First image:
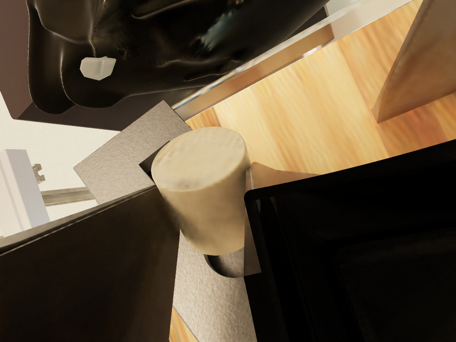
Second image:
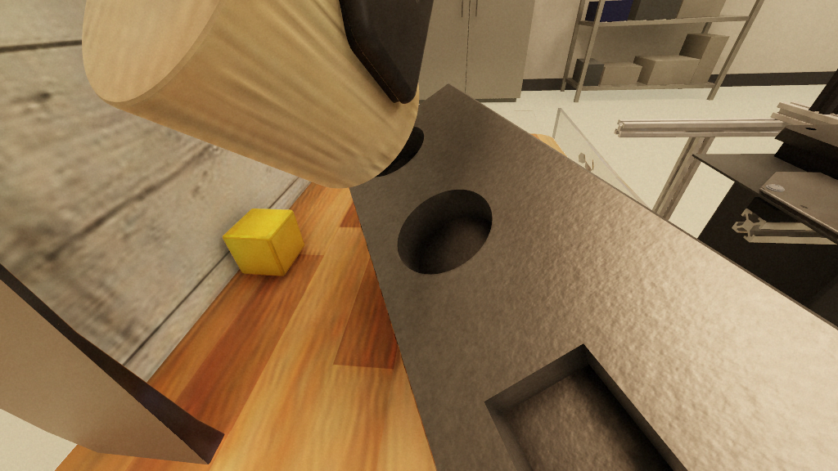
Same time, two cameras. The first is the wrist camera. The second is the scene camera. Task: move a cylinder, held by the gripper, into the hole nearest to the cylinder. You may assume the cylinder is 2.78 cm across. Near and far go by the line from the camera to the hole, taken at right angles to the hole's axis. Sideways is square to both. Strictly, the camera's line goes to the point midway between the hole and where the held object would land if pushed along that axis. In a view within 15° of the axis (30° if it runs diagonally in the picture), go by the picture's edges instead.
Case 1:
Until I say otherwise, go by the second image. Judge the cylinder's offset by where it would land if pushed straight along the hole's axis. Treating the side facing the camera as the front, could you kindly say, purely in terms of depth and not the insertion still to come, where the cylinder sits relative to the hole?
In front of it

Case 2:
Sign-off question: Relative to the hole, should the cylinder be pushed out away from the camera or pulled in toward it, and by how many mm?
Out away from the camera, 2 mm

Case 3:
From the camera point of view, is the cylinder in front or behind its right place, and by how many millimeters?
In front, 2 mm

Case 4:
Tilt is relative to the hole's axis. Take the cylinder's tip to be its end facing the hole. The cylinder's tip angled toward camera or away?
away

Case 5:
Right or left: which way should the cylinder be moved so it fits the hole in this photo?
right

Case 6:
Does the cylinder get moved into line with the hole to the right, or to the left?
right

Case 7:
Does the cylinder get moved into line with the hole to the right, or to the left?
right
